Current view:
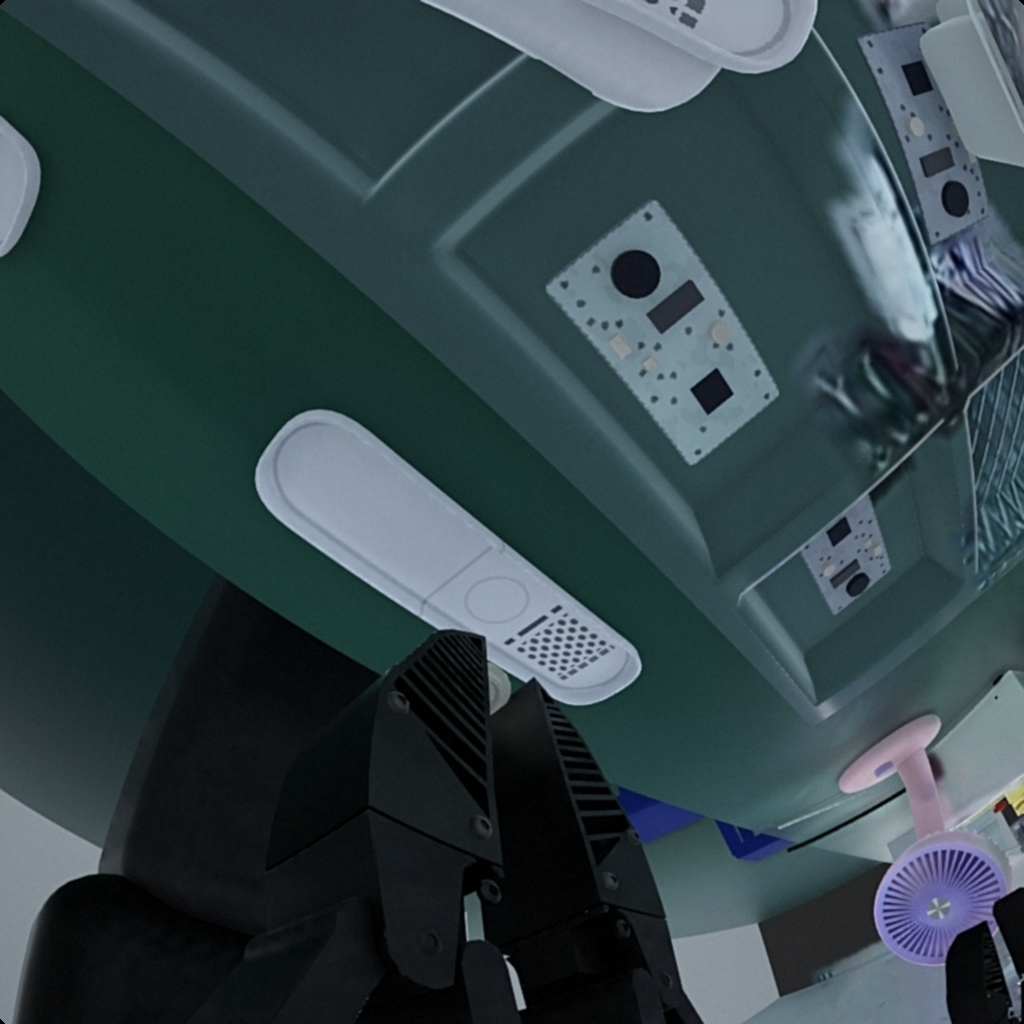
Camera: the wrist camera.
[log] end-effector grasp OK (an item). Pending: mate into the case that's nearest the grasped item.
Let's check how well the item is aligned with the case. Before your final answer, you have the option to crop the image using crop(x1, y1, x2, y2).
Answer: crop(90, 170, 720, 800)
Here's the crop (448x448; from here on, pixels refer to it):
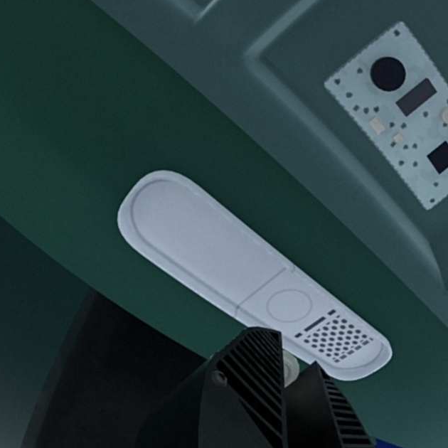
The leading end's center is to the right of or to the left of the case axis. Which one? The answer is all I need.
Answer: left
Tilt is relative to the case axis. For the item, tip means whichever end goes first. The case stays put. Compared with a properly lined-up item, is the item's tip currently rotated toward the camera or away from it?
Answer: The tip is rotated 13.8° away from the camera.
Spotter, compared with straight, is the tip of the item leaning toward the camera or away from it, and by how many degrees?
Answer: Away from the camera, 13.8°
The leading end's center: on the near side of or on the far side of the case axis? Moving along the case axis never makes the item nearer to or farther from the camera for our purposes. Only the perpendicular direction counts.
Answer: near side
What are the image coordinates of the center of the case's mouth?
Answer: (277, 305)
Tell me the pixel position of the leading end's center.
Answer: (272, 369)
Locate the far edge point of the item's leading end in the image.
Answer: (274, 388)
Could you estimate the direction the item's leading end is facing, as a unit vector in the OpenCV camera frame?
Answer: [-0.12, -0.33, 0.94]
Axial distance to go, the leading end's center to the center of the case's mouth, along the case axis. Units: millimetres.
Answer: 35.8 mm
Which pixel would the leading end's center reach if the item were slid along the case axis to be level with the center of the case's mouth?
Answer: (269, 300)
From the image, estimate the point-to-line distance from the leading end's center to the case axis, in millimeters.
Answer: 4.7 mm
